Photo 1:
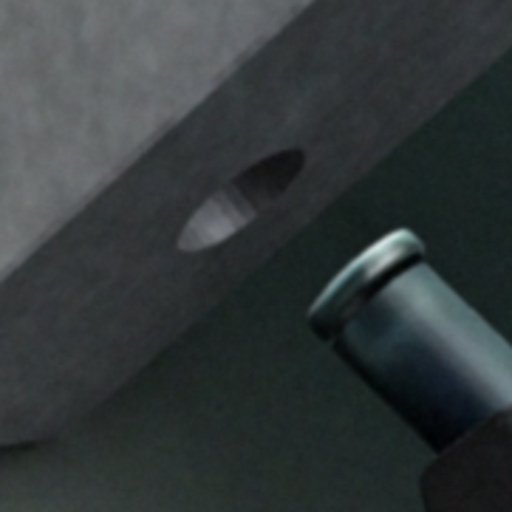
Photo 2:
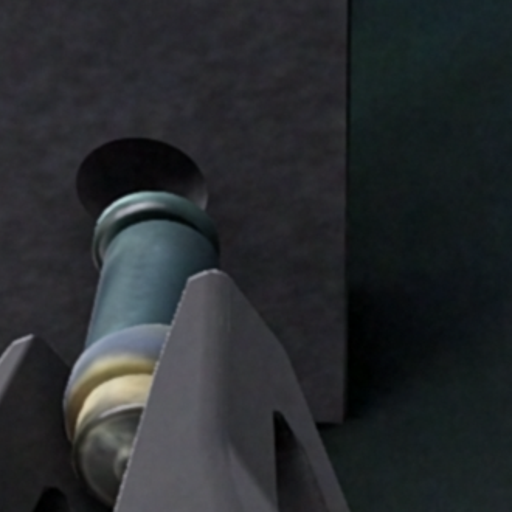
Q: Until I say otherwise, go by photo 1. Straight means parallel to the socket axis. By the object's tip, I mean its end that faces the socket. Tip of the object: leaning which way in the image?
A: Left
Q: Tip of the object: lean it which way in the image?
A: Right
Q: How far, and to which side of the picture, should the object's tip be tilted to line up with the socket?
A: 4.6° to the right
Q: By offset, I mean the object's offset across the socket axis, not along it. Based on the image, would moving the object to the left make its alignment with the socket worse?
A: No
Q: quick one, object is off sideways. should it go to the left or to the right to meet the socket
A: to the left
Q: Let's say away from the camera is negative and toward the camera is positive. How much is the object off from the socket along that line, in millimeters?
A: -2.3 mm
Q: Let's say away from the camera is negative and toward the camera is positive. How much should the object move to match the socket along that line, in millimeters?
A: +2.3 mm
